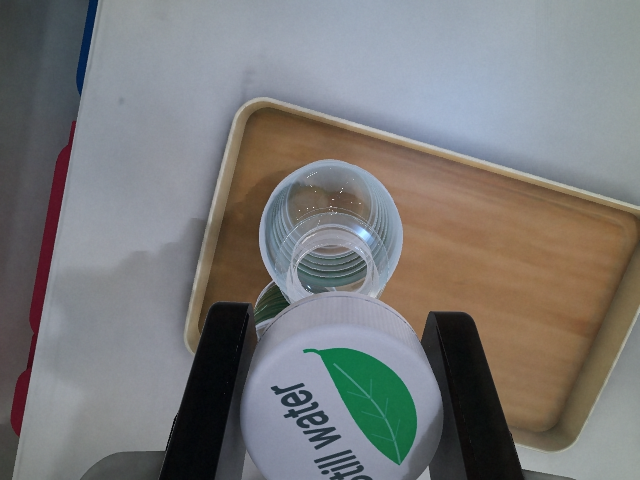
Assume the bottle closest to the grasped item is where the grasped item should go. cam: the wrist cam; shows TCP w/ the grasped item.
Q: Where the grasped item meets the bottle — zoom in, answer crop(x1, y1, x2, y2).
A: crop(200, 150, 530, 480)
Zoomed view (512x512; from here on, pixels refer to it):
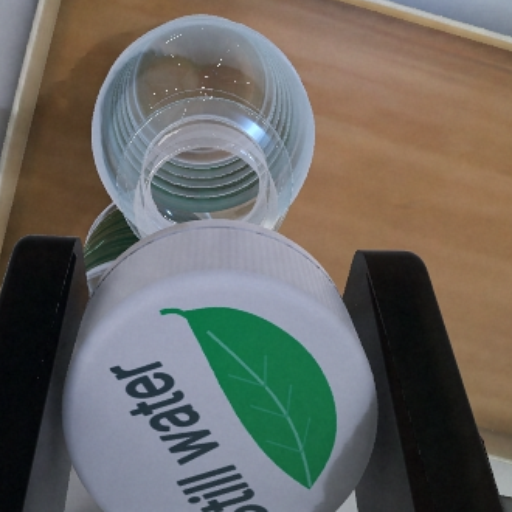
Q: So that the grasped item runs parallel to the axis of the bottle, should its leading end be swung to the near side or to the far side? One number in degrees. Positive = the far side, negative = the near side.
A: -1
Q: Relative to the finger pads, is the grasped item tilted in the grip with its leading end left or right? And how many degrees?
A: Left, 1°
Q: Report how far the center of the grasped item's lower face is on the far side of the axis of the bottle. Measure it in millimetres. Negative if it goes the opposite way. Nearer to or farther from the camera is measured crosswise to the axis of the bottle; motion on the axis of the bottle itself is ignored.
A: 5.9
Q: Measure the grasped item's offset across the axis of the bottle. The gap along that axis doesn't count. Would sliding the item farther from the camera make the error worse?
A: Yes
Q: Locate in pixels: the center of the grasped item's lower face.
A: x=215, y=347
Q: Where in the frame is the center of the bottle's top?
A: x=205, y=208
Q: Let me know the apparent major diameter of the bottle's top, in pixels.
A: 146 px
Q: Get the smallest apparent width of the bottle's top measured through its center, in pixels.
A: 139 px
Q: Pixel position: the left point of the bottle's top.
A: x=132, y=212
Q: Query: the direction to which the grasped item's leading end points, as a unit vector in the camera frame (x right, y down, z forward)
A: [0.02, -0.18, 0.98]
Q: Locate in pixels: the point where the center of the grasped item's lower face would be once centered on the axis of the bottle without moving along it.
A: x=209, y=302
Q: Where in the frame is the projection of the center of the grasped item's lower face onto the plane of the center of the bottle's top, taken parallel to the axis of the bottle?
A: x=209, y=241
